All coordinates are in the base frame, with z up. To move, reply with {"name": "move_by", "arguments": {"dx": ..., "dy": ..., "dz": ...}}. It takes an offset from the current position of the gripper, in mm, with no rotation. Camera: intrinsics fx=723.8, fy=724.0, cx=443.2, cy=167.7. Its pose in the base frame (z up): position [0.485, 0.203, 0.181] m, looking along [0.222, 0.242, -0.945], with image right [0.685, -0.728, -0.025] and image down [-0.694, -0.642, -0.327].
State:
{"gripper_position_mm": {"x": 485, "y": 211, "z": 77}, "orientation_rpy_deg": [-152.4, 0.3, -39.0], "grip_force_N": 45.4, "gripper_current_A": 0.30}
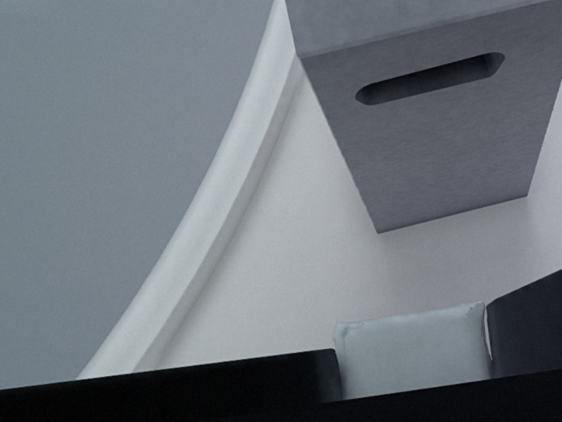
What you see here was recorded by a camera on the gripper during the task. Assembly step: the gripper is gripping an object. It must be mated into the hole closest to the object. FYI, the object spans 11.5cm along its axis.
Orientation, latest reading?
[-152.4, 0.3, -39.0]
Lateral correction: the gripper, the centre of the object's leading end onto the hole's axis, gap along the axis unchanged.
{"name": "move_by", "arguments": {"dx": 10, "dy": -6, "dz": 3}}
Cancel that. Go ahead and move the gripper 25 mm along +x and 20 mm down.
{"name": "move_by", "arguments": {"dx": 25, "dy": 0, "dz": -20}}
